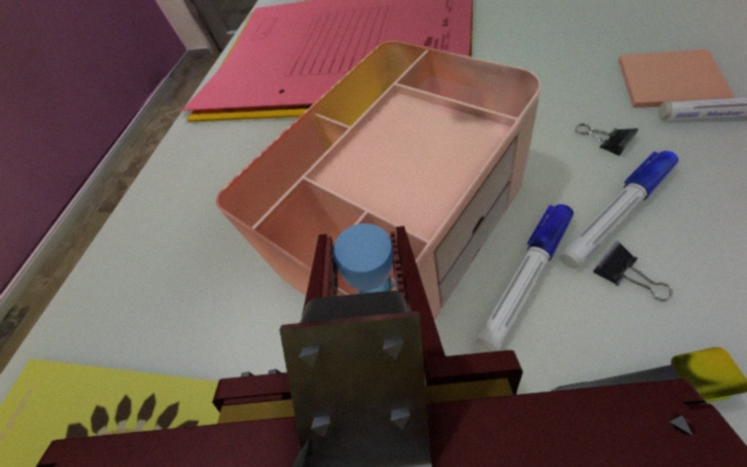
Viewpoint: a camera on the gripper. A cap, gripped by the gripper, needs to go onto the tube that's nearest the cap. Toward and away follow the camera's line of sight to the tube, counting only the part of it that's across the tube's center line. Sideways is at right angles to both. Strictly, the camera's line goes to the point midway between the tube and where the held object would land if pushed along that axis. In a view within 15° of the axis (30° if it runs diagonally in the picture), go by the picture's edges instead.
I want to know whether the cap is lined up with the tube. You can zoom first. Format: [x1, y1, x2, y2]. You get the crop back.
[330, 230, 430, 330]
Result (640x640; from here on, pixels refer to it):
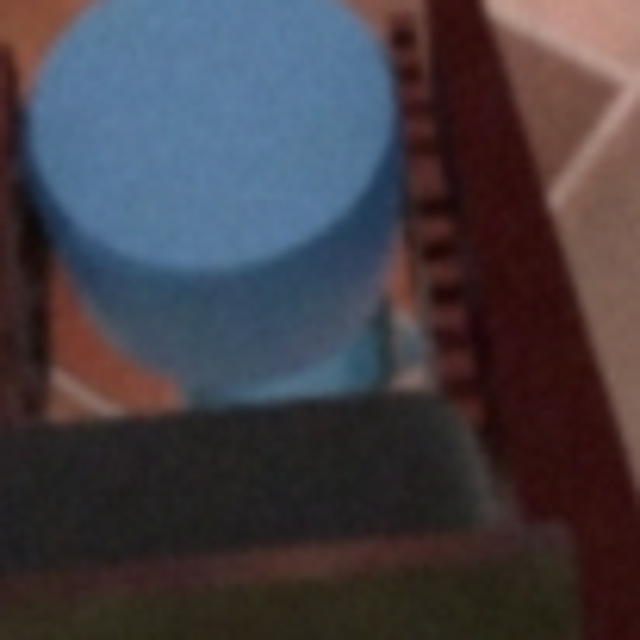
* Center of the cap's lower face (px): [234, 249]
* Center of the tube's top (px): [285, 349]
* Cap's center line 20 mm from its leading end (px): [212, 115]
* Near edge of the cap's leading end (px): [293, 385]
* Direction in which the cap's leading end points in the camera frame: [0.06, 0.57, 0.82]
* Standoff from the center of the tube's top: 24.7 mm
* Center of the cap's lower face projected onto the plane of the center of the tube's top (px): [291, 377]
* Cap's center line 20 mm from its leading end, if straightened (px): [178, 122]

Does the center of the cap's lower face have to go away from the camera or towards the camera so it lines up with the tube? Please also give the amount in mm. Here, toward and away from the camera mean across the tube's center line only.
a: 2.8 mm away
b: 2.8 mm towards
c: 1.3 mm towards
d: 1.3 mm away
a

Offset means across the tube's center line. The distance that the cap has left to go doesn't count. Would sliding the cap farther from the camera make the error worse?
No
